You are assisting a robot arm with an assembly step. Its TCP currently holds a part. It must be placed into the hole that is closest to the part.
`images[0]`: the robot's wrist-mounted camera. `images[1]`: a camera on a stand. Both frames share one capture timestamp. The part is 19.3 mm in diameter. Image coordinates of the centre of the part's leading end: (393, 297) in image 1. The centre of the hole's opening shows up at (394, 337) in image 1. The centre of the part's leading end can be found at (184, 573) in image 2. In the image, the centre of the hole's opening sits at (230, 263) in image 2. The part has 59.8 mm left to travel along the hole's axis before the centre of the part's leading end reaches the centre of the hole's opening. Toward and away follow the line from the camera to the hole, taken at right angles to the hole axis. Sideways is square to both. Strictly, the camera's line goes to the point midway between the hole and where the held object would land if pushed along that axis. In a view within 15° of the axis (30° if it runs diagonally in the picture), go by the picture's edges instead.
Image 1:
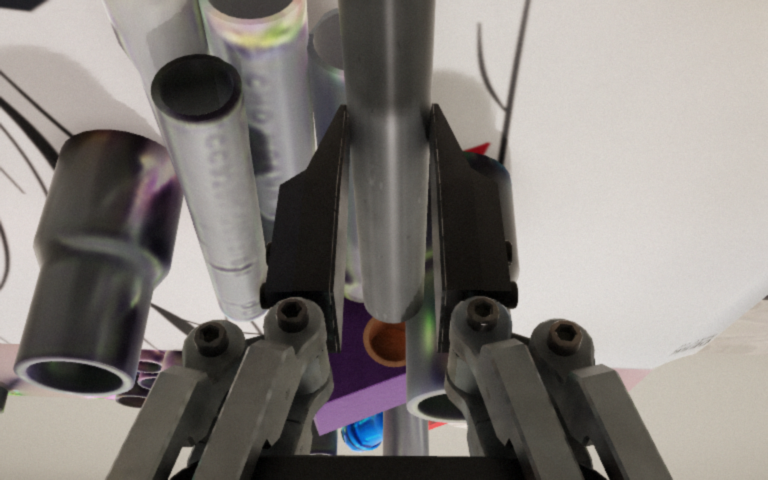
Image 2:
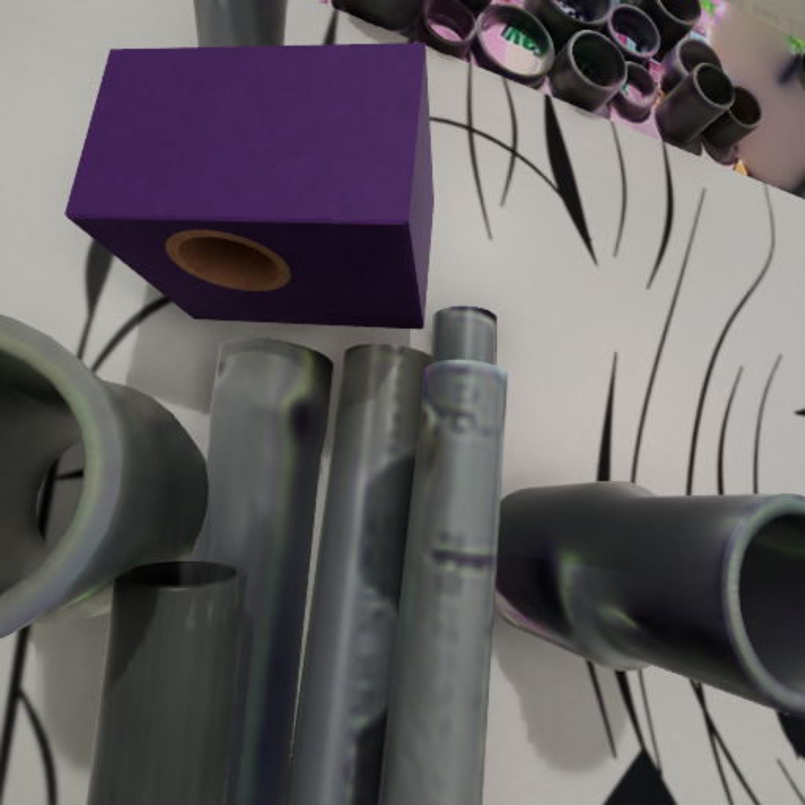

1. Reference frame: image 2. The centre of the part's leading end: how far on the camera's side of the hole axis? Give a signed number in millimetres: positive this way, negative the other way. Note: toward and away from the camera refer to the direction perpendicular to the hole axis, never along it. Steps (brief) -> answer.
Image 2: leading end at (184, 573), hole at (230, 263)
Image 1: leading end at (393, 297), hole at (394, 337)
Let g be the gap along the axis, d the offset away from image 2's camera, and s the offset to the right in image 2
s ≈ 1.7 mm
In image 2 it looks 48.7 mm out along the axis: 0.9 g + 0.43 d = 48.7
In image 1 it looks 12.5 mm out along the axis: 0.4 g + 0.92 d = 12.5
Solving: g = 60.1 mm, d = -12.5 mm
Answer: 12.5
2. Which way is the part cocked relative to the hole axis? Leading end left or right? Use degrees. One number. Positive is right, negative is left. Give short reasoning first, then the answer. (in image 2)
Leading end at (184, 573)
30 mm back along its center line: (161, 776)
If it were straight, that would be at (145, 789)
The difference has a component of 14.8 px right
At about 7.42 px/mm, that's 14.8 / 7.42 = 2.0 mm
Its rear end leans asin(2.0 / 30) = 4° that way, so its leading end points left
Answer: -4
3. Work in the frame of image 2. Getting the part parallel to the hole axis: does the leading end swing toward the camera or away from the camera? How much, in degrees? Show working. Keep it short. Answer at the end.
If it were straight, the part would be seen about 97° from end-on
It's seen about 102° from end-on
Its rear end leans 102 - 97 = 5° away from the camera, so its leading end points toward the camera
Answer: away, 5°
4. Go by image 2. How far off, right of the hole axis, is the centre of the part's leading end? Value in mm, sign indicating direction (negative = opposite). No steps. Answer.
1.7
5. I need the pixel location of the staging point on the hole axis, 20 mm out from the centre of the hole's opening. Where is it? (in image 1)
(396, 316)
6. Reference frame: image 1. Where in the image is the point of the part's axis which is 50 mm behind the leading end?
(391, 196)
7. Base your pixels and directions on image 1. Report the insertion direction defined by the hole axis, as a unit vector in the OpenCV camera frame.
[-0.03, 0.51, 0.86]
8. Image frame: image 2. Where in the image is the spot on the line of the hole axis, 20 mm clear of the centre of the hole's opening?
(213, 354)
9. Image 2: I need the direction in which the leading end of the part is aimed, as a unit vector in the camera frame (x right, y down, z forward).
[0.06, -0.99, 0.12]
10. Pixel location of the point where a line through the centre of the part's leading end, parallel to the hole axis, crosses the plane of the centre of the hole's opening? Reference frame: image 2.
(244, 238)
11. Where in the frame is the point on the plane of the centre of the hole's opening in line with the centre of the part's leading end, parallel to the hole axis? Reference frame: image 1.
(386, 366)
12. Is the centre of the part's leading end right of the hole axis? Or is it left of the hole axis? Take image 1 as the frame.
left
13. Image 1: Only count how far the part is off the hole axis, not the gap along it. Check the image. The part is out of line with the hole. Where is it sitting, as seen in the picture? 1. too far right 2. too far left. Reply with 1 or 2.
2
